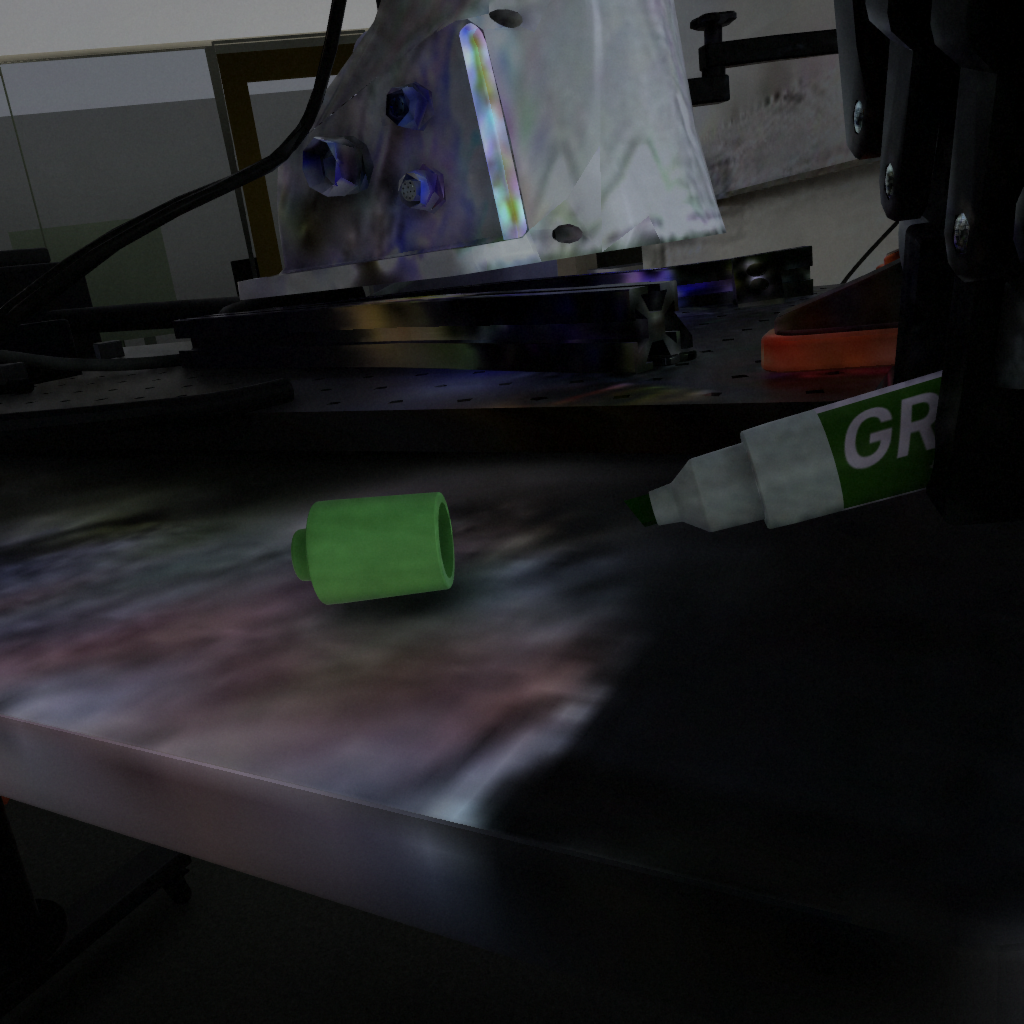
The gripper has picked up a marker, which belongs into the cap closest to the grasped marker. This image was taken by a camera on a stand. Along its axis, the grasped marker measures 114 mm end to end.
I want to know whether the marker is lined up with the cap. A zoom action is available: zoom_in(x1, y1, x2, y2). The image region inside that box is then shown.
zoom_in(400, 300, 860, 760)
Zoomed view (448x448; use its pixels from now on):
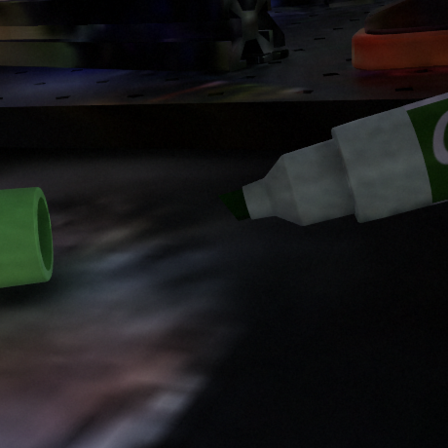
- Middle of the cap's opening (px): [44, 233]
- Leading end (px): [221, 206]
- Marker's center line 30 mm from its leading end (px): [394, 158]
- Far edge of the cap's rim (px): [50, 233]
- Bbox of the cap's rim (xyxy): [37, 196, 51, 270]
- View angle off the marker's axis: 84 deg
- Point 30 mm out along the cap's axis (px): [210, 216]
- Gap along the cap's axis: 32.0 mm
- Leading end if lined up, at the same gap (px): [222, 215]
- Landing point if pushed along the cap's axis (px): [42, 225]
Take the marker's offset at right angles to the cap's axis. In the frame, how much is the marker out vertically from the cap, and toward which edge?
1.5 mm, toward the top edge
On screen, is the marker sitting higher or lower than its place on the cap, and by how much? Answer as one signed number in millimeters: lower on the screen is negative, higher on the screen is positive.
+1.5 mm
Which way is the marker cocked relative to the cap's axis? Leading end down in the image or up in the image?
Down
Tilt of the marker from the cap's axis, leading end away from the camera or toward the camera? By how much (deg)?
Away, 8 deg
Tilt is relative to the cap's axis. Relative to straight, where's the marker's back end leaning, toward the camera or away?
It's leaning toward the camera.
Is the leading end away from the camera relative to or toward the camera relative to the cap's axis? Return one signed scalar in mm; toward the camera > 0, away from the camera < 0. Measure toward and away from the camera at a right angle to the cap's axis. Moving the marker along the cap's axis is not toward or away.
+1.6
